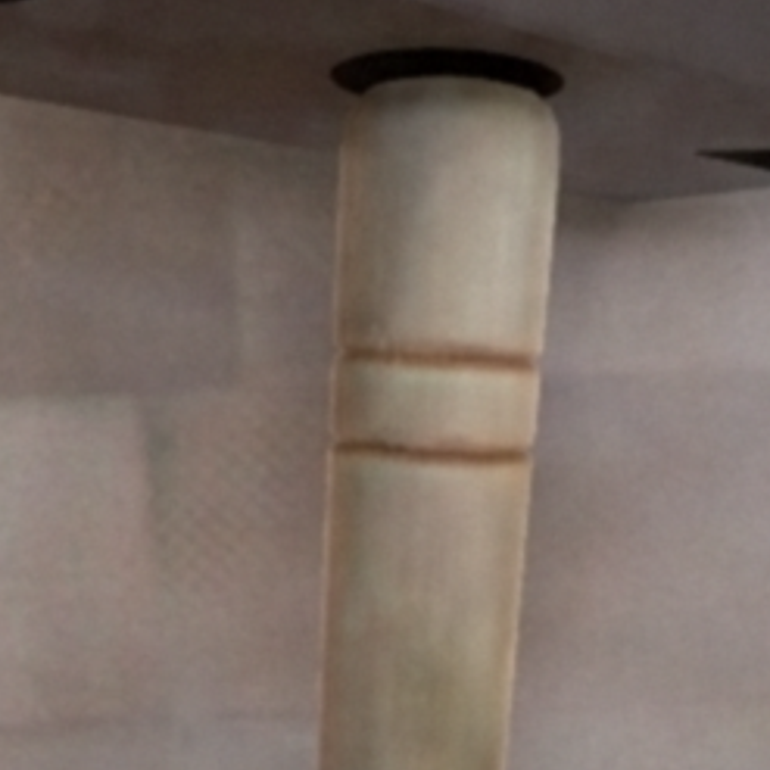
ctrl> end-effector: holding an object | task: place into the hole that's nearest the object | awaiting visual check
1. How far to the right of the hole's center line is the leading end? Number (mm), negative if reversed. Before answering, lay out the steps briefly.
Leading end at (452, 88), hole at (446, 81)
Gap along the axis ≈ 0.5 mm
Pushed straight in, it lands at (452, 81)
Its miss has a component of 6.9 px right
Scale that way ≈ 12.85 px/mm
Offset = 6.9 / 12.85 = 0.5 mm
Answer: 0.5
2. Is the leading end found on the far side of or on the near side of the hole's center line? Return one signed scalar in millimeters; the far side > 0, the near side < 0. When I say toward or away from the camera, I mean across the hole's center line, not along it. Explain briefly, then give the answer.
Leading end at (452, 88), hole at (446, 81)
Gap along the axis ≈ 0.5 mm
Pushed straight in, it lands at (452, 81)
Its miss has a component of 0.1 px to the near side
Scale that way ≈ 3.27 px/mm
Offset = 0.1 / 3.27 = 0.0 mm
Answer: 0.0
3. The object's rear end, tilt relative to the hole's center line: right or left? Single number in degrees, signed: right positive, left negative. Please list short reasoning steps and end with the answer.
Leading end at (452, 88)
50 mm back along its center line: (417, 695)
If it were straight, that would be at (411, 700)
The difference has a component of 5.9 px right
At about 11.27 px/mm, that's 5.9 / 11.27 = 0.5 mm
Its rear end leans asin(0.5 / 50) = 1° that way, so its leading end points left
Answer: 1
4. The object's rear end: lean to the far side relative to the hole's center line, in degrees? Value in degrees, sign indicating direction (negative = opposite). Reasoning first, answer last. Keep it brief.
If it were straight, the object would be seen about 77° from end-on
It's seen about 79° from end-on
Its rear end leans 79 - 77 = 2° to the far side, so its leading end points to the near side
Answer: 2
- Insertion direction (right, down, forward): [0.05, -0.97, -0.22]
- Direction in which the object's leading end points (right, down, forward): [0.04, -0.97, -0.25]
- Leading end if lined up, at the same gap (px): (445, 87)
